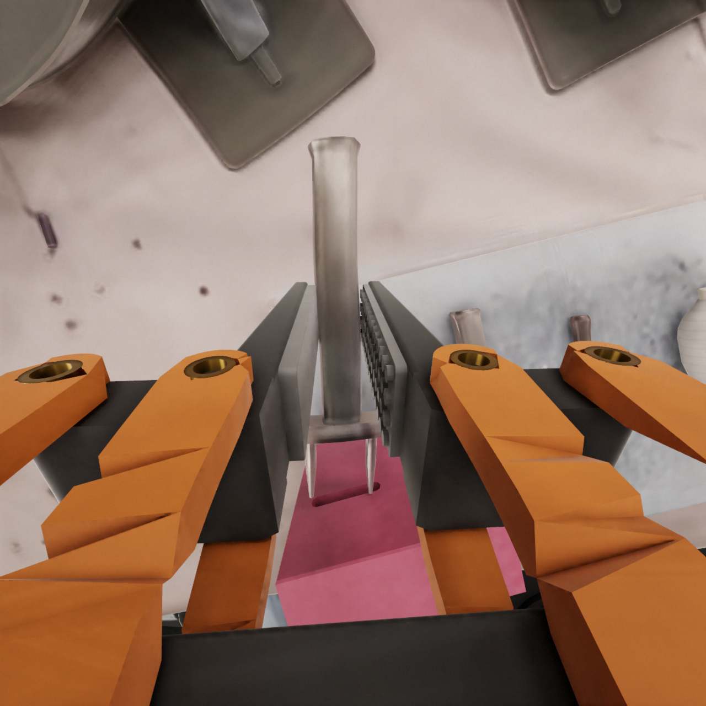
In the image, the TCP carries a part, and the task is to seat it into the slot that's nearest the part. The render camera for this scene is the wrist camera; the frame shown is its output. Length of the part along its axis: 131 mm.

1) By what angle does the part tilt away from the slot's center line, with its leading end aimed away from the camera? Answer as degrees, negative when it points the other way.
7

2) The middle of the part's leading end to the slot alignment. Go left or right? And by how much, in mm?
Right, 2.1 mm

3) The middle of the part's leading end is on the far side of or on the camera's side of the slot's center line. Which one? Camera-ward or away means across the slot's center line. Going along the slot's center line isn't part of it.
Camera's side

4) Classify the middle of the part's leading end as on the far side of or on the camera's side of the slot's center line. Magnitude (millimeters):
Camera's side, 4.6 mm

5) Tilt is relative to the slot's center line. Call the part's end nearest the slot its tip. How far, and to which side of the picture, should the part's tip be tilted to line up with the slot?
12° to the right

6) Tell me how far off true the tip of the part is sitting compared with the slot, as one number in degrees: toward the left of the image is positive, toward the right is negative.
12°

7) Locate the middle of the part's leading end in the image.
(341, 495)

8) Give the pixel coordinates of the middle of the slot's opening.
(346, 494)

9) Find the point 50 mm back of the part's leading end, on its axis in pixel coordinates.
(337, 378)

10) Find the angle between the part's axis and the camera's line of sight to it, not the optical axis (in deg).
54°

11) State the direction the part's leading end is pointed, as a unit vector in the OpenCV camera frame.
[0.02, 0.98, 0.20]

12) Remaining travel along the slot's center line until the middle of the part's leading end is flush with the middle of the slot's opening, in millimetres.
3.0 mm

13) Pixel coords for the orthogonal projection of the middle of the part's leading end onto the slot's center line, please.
(344, 487)

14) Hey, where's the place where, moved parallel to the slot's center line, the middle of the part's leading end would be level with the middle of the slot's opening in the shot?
(342, 501)
